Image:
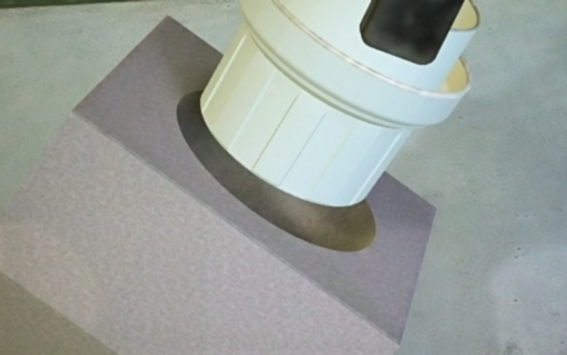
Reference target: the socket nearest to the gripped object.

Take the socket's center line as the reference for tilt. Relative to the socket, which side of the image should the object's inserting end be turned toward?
Left
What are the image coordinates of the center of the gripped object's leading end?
[283, 146]
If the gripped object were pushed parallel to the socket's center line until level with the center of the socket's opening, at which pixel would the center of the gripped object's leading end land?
[269, 165]
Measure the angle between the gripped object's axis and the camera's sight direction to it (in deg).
66°
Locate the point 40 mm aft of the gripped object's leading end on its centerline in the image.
[350, 39]
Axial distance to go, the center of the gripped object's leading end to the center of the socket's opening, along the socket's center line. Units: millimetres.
8 mm
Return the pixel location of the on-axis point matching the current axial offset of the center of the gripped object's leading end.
[292, 149]
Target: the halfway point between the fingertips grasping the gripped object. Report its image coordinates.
[375, 17]
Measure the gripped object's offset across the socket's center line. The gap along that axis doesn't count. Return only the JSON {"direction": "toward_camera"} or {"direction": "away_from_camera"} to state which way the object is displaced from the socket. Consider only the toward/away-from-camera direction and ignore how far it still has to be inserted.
{"direction": "toward_camera"}
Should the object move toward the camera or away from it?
away
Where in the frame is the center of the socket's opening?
[278, 168]
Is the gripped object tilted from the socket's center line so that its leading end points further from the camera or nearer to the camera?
further
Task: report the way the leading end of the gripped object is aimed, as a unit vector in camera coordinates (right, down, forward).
[-0.49, 0.76, 0.42]
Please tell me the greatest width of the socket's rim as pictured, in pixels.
239 px
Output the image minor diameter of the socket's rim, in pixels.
91 px
